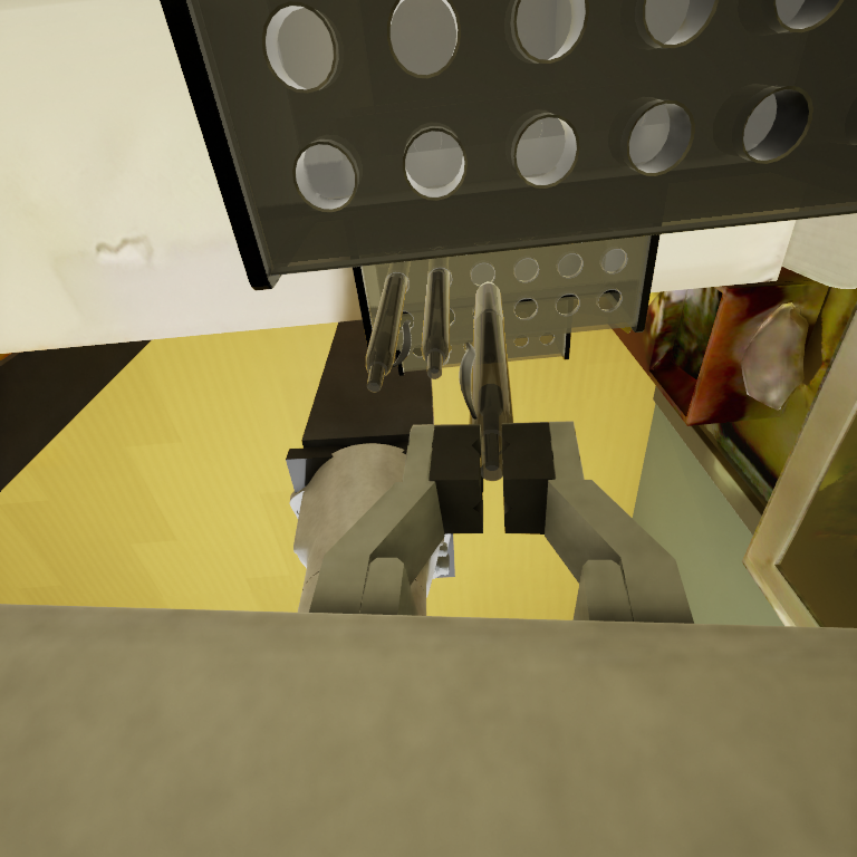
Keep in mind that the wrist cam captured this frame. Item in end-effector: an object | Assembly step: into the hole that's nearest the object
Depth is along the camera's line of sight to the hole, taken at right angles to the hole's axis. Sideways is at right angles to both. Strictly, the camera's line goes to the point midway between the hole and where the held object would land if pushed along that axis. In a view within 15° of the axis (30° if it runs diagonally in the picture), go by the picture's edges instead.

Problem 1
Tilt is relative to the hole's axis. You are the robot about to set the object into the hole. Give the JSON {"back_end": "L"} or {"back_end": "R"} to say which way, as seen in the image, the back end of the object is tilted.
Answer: {"back_end": "L"}

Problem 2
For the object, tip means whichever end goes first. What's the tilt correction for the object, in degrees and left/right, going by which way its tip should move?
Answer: 5° left

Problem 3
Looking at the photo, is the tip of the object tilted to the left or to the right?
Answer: To the right.

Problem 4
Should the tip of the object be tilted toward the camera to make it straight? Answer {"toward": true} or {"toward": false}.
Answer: {"toward": true}

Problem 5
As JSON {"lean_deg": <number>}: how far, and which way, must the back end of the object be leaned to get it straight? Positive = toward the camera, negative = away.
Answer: {"lean_deg": -7}
